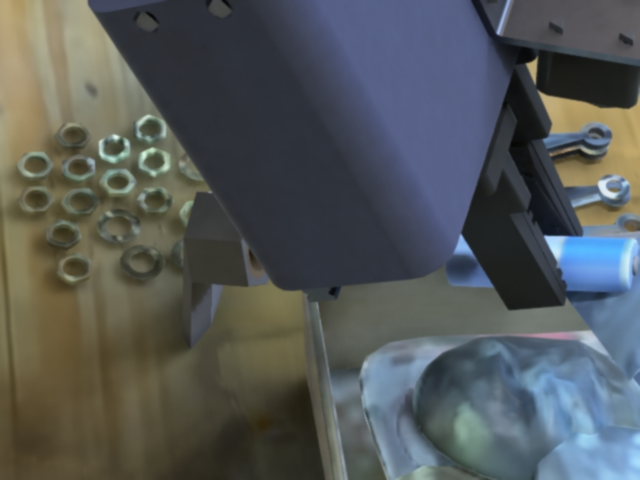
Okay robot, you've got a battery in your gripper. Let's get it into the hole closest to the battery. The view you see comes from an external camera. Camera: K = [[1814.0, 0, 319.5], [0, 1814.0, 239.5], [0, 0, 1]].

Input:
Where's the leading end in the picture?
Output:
(452,259)
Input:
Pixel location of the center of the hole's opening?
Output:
(260,240)
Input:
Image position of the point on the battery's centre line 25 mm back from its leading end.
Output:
(541,262)
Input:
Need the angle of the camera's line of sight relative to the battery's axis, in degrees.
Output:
72°
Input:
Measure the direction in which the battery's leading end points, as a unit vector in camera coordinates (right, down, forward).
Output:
[-0.93, -0.03, 0.38]
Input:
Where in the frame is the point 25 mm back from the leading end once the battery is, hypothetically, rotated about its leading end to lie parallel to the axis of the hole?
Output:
(542,266)
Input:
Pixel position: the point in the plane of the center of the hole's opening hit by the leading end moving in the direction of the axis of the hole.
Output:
(262,245)
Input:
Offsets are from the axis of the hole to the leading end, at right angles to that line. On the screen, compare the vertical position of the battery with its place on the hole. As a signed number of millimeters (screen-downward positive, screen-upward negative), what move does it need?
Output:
-1.2 mm
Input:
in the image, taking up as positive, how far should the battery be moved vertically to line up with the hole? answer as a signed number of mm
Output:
+1.2 mm
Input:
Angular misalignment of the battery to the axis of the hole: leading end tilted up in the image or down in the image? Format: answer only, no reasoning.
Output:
down
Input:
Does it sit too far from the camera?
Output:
Yes.
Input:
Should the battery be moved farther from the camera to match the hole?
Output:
No
